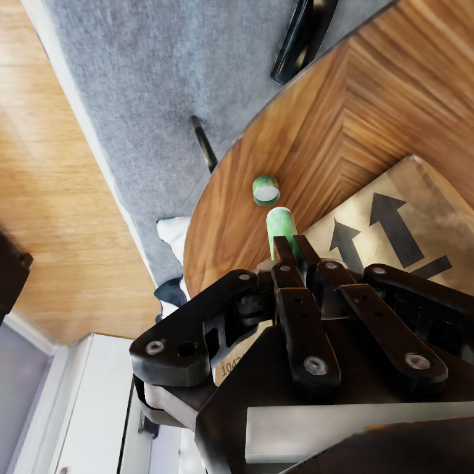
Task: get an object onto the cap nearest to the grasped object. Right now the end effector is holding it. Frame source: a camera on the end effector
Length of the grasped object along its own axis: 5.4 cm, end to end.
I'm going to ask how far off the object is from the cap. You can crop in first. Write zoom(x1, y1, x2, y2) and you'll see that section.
zoom(220, 150, 320, 250)
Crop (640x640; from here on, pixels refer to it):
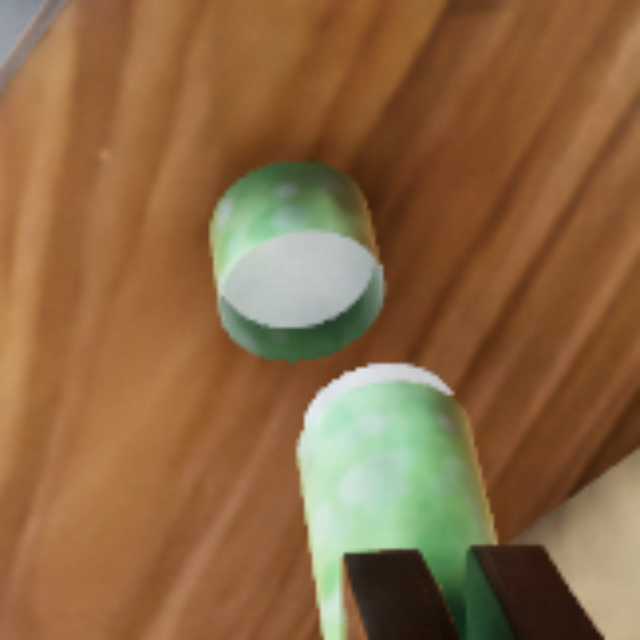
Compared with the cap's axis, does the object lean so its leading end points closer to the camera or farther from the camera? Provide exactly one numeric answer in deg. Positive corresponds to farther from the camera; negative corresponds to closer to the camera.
-1
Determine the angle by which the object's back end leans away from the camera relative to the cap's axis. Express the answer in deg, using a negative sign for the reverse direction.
1
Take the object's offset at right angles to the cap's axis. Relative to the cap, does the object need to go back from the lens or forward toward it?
Forward toward the lens, 6.2 mm.
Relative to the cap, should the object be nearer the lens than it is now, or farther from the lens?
Nearer
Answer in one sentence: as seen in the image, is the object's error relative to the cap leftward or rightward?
Its error is rightward.
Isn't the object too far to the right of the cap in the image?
Yes
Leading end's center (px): (378, 413)
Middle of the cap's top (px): (297, 271)
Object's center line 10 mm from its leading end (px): (391, 481)
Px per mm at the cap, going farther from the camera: 7.0
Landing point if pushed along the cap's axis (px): (355, 303)
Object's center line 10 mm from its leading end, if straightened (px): (391, 480)
